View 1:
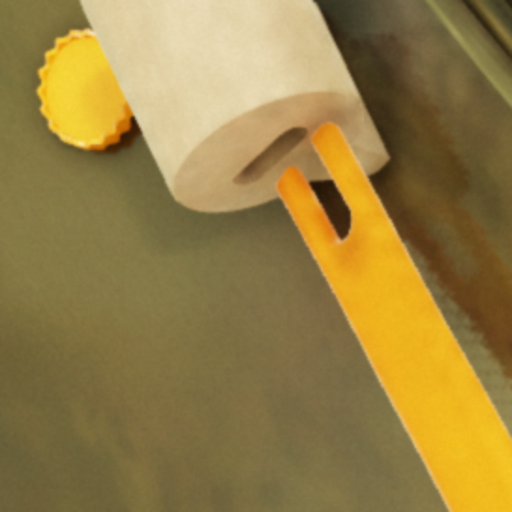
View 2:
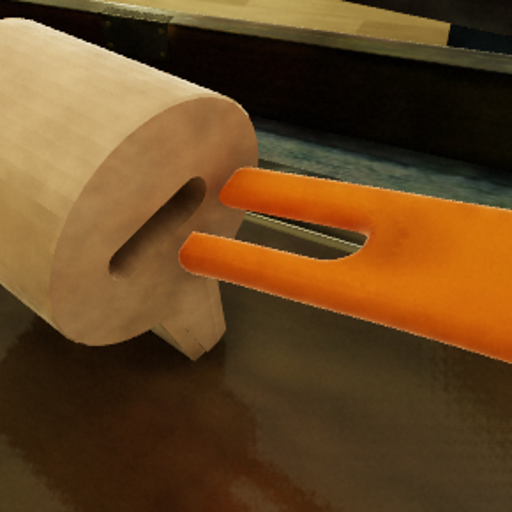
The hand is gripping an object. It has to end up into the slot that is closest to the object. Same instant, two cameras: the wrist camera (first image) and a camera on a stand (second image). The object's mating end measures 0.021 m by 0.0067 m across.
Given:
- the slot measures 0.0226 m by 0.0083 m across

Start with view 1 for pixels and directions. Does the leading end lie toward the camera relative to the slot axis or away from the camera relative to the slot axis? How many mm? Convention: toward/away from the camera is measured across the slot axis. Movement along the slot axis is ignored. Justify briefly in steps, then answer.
View 1: leading end at (304,153), slot at (270,156)
View 2: leading end at (208,217), slot at (158,229)
Let g be the gap along the axis, d the offset away from view 1's camera, and s the offset to the right in view 1
s ≈ 7.3 mm
In view 1 it looks 2.4 mm out along the axis: 0.92 g + 0.4 d - 0.01 s = 2.4
In view 2 it looks -5.9 mm across the axis (down is positive): 0.8 d - 0.6 s = -5.9
Solving: g = 3.5 mm, d = -1.9 mm
Answer: Toward, 1.9 mm
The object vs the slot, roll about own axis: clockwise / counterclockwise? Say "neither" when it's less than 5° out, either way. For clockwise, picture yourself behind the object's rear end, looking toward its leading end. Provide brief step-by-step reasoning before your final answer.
Across its leading end, its midline runs from (278,186) to (331,118)
Matched to the slot, that would run from (278,186) to (331,118)
So it's rolled about 0°
Answer: neither
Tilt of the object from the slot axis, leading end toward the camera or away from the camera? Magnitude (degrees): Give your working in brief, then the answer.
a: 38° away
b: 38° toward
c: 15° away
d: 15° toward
If it were straight, the object would be seen about 67° from end-on
It's seen about 52° from end-on
Its rear end leans 67 - 52 = 15° toward the camera, so its leading end points away from the camera
Answer: c
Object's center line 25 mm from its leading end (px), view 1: (352,239)
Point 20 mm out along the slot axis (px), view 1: (308,236)
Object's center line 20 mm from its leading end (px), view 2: (331,244)
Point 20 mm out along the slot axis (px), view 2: (263,291)
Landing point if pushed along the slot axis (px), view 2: (191,208)
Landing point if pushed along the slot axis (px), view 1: (297,139)
